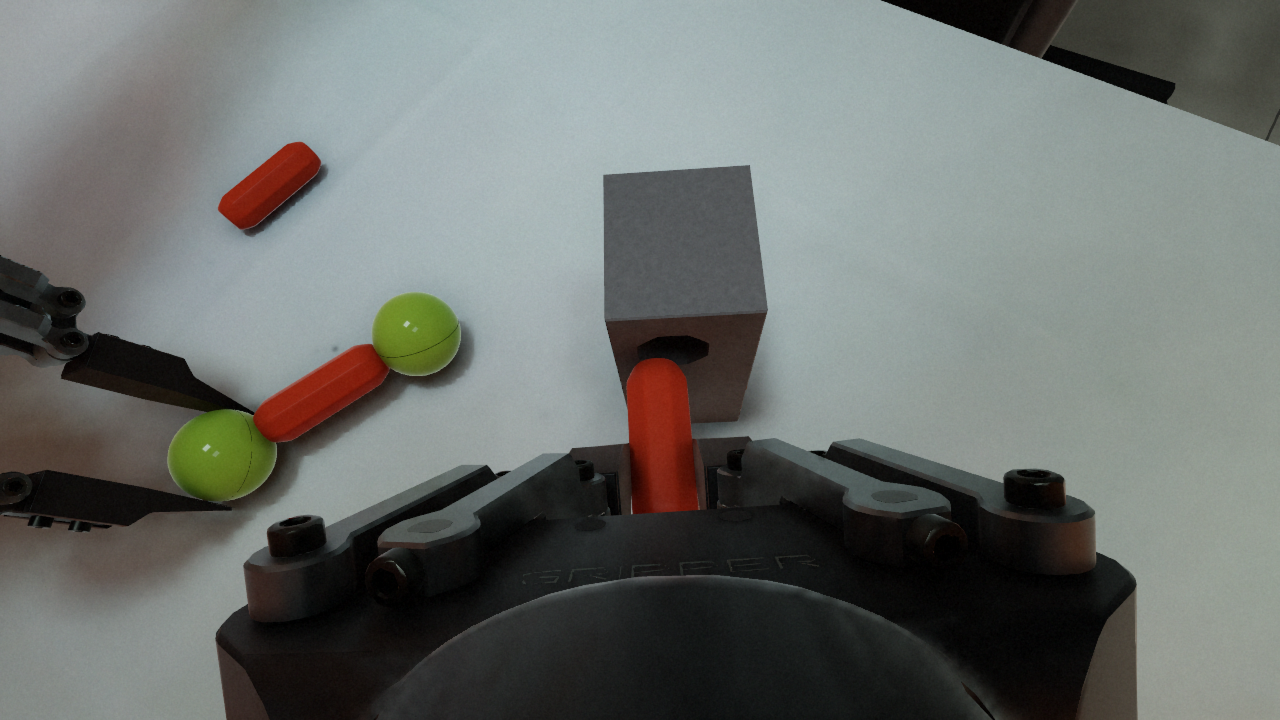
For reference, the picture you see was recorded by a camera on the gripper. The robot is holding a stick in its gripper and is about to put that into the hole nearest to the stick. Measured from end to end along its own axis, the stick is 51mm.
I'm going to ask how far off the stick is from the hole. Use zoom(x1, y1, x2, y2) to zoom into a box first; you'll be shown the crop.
zoom(550, 320, 790, 560)
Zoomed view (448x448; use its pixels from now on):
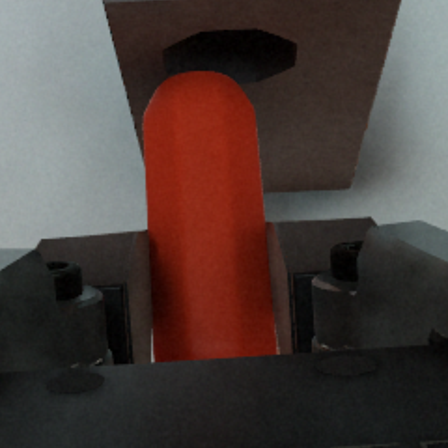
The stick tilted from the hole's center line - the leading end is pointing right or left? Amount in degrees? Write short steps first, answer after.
Leading end at (196, 86)
30 mm back along its center line: (209, 267)
If it were straight, that would be at (204, 270)
The difference has a component of 5.1 px right
At about 6.68 px/mm, that's 5.1 / 6.68 = 0.8 mm
Its rear end leans asin(0.8 / 30) = 2° that way, so its leading end points left
Final answer: Left, 2°
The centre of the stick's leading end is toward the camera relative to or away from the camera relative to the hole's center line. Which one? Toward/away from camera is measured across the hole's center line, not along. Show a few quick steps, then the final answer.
Leading end at (196, 86), hole at (229, 58)
Gap along the axis ≈ 3.2 mm
Pushed straight in, it lands at (196, 68)
Its miss has a component of 8.7 px away from the camera
Scale that way ≈ 2.5 px/mm
Offset = 8.7 / 2.5 = 3.5 mm
Final answer: Away
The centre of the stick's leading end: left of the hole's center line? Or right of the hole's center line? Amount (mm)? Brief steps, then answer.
Leading end at (196, 86), hole at (229, 58)
Gap along the axis ≈ 3.2 mm
Pushed straight in, it lands at (196, 68)
Its miss has a component of 33.9 px left
Scale that way ≈ 6.24 px/mm
Offset = 33.9 / 6.24 = 5.4 mm
Final answer: Left, 5.4 mm
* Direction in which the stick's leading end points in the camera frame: [-0.05, -0.89, 0.45]
